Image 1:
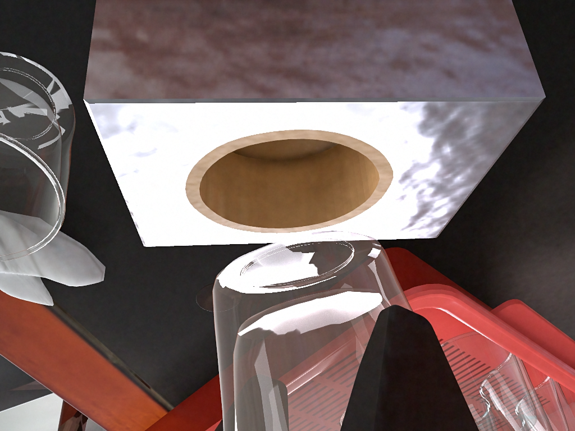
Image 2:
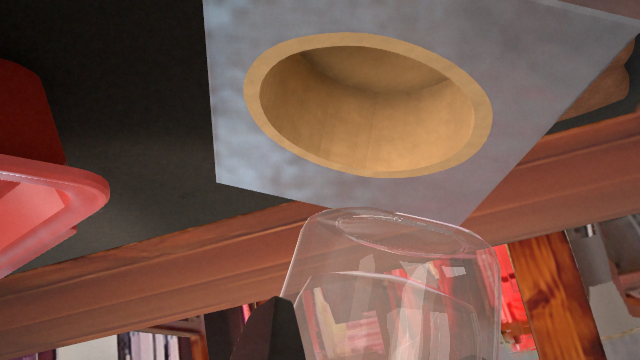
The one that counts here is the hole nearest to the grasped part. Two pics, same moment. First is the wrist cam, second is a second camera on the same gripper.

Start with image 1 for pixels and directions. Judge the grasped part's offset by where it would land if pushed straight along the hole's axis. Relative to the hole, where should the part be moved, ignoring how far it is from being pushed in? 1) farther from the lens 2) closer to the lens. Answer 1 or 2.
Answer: 1
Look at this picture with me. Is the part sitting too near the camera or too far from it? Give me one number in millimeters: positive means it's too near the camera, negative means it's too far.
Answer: +13.5 mm
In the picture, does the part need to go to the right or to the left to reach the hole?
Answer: It needs to go to the left.
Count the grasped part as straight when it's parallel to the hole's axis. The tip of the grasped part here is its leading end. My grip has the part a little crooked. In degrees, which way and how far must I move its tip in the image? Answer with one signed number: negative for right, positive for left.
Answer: -8.0°
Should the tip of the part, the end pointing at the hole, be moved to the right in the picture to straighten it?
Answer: Yes
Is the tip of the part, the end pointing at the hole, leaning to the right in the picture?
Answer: No
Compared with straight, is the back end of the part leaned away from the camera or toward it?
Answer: Away from the camera
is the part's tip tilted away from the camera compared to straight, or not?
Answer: no
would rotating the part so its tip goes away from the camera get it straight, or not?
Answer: yes
